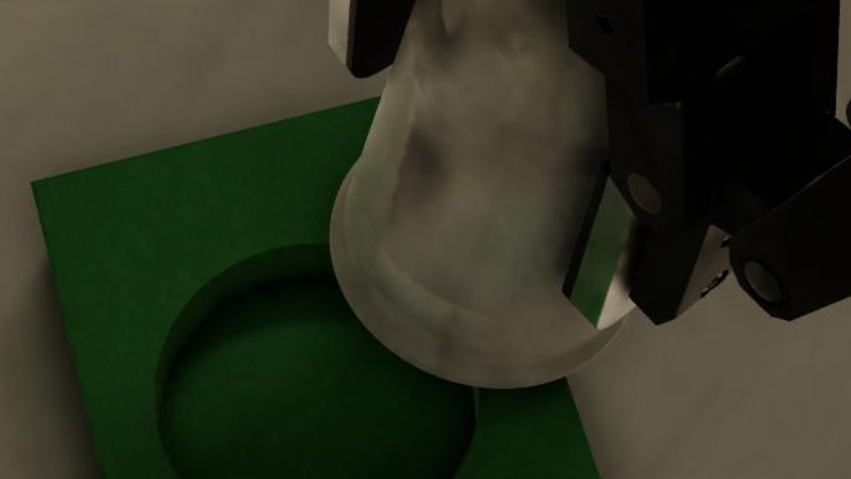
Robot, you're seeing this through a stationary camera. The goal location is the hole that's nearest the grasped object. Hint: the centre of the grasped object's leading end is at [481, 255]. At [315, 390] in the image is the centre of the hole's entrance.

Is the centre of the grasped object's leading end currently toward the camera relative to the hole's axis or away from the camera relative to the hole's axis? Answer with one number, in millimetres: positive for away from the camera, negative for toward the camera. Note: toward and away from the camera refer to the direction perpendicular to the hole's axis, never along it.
17.5
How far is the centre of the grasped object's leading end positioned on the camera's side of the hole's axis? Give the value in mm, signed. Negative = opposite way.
-17.5
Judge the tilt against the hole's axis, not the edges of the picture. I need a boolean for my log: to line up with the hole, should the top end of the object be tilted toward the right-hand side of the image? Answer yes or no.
no
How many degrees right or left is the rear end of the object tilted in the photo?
10° right.
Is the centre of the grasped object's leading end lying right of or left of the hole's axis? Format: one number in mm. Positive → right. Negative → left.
22.9
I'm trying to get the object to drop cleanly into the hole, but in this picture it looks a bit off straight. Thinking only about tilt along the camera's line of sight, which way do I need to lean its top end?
Toward the camera
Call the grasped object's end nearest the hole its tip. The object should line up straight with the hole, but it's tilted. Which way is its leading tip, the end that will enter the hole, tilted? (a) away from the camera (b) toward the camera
b
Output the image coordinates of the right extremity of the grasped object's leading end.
[633, 274]
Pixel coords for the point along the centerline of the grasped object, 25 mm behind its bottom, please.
[520, 156]
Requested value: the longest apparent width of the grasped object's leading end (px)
313
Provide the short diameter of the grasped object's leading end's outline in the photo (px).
256
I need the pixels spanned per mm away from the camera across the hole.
6.6
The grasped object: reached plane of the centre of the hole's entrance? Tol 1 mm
No
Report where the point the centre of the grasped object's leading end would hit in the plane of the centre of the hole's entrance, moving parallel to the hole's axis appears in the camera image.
[479, 282]
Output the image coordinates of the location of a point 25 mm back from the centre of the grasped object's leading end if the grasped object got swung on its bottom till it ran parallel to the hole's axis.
[488, 175]
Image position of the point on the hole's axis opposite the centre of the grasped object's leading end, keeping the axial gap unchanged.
[314, 364]
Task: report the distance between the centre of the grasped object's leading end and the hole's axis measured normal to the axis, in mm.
28.8
